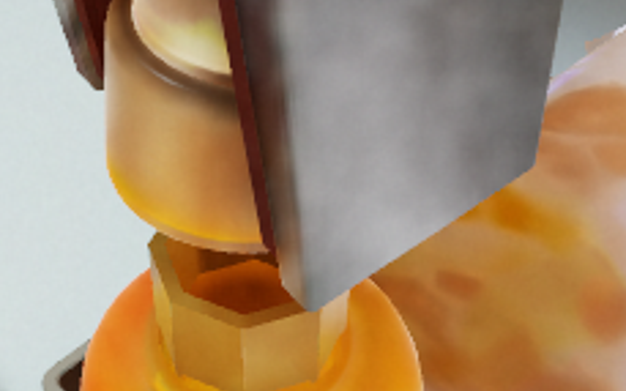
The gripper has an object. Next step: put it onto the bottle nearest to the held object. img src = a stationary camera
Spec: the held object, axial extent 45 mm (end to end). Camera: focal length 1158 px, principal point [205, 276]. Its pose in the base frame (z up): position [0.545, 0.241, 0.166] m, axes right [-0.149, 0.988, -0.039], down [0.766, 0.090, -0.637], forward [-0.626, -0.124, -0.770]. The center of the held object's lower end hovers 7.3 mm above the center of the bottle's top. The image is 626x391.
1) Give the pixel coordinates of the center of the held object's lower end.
[239, 156]
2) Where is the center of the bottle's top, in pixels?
[249, 247]
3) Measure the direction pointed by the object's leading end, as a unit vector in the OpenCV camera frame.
[-0.03, 0.66, 0.75]
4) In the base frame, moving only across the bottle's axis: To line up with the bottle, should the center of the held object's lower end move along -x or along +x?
+x
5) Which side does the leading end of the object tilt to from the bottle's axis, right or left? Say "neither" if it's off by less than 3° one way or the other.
Left
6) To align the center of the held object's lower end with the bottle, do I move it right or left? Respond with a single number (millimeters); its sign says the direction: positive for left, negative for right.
-0.7
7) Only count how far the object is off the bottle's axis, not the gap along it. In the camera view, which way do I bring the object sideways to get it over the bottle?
To the right
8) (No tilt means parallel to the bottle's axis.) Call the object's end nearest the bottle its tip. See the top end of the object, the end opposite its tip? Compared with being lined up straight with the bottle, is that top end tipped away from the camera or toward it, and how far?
Away from the camera, 1.8 degrees.
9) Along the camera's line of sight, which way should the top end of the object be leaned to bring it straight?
Toward the camera
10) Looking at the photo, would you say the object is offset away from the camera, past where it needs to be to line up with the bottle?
Yes
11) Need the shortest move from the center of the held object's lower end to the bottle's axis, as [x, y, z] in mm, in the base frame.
[3.8, 1.2, 0.0]
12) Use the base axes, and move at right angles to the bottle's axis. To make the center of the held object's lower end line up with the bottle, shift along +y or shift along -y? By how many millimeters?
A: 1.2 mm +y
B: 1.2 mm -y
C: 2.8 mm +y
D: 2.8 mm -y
A
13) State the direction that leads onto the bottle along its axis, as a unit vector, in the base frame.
[0.00, 0.00, -1.00]
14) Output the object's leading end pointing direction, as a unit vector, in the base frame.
[0.04, -0.07, -1.00]
